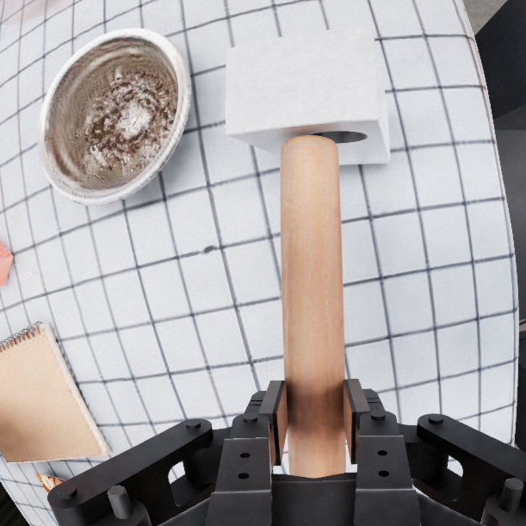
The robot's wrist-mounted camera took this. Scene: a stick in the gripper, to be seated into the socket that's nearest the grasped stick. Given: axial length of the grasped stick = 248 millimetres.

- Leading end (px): (308, 143)
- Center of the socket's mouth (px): (336, 137)
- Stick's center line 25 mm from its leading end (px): (309, 193)
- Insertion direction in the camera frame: [-0.03, -0.97, -0.23]
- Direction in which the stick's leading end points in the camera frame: [-0.03, -1.00, -0.01]
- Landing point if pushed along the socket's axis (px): (308, 137)

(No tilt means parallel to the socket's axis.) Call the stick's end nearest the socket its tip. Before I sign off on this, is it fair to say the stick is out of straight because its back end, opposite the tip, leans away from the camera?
No

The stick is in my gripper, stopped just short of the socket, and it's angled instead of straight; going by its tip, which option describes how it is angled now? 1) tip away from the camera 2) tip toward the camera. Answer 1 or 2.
1

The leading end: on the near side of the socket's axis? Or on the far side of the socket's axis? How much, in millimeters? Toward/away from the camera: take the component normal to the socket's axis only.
Can't tell exactly from this view: somewhere between 10.0 mm to the near side and 0.0 mm. I'd look again from closer, or from another side.
